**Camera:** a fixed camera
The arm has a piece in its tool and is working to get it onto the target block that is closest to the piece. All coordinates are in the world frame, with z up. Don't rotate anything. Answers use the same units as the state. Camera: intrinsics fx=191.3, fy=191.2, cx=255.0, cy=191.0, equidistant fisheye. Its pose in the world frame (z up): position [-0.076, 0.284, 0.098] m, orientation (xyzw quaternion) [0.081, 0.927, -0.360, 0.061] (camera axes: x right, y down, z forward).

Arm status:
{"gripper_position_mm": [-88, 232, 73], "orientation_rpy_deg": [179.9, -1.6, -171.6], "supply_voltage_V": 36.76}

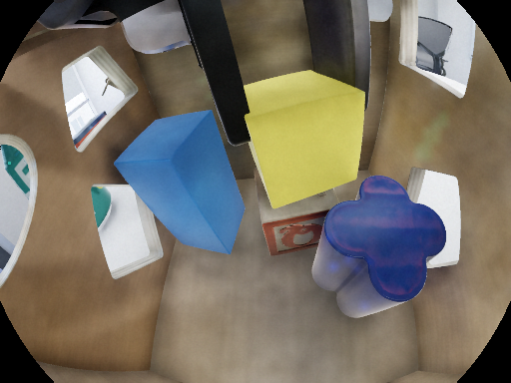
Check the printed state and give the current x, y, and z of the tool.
[-88, 232, 73]

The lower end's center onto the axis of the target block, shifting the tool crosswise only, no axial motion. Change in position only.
[3, 0, 0]

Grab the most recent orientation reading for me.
[179.9, -1.6, -171.6]
